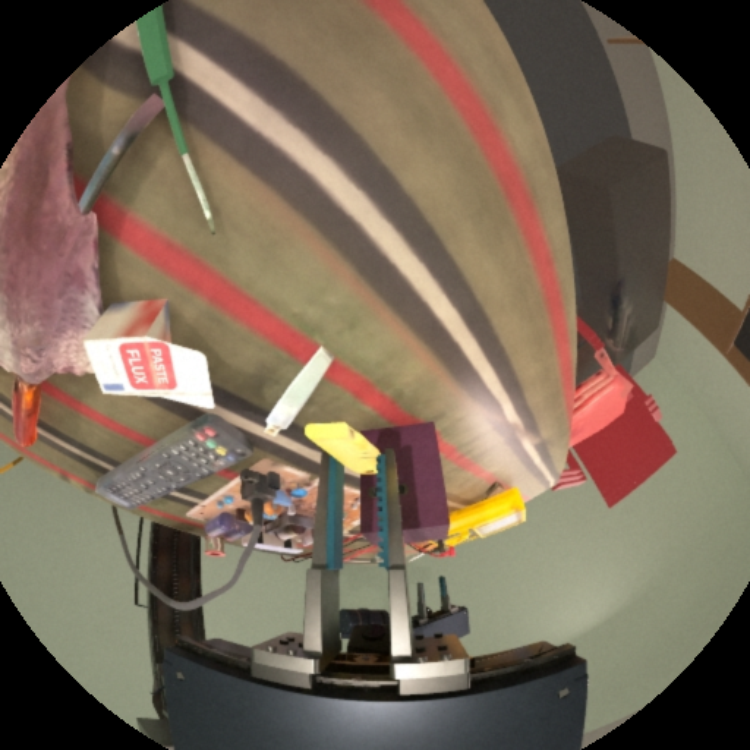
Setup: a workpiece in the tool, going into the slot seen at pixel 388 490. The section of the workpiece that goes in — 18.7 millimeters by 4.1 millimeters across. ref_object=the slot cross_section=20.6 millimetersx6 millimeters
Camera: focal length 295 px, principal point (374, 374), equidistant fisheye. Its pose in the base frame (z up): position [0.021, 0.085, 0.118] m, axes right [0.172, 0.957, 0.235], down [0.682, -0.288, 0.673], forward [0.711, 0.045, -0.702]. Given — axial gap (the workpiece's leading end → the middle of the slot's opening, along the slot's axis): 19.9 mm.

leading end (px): (373, 470)
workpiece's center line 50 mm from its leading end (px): (355, 454)
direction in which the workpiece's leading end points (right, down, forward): [0.15, 0.44, 0.88]
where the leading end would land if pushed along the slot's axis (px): (379, 483)
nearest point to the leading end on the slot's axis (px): (383, 478)
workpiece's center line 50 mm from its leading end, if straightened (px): (353, 422)
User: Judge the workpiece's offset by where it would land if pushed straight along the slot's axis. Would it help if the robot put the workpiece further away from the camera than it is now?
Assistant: No
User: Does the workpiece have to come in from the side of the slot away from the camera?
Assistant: Yes
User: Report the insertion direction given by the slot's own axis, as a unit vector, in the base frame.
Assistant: [1.00, 0.00, 0.00]
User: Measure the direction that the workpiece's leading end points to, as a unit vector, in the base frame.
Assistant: [0.96, 0.06, -0.29]
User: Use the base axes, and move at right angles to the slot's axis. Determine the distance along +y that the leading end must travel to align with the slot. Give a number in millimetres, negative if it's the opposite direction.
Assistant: 4.1
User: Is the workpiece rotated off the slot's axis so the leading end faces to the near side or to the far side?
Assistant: far side
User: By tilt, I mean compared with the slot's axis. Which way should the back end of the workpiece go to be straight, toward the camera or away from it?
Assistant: Away from the camera, by 16.4°.
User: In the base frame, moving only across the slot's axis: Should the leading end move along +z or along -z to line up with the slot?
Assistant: +z
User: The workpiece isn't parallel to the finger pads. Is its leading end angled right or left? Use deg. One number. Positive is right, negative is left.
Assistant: 1.9
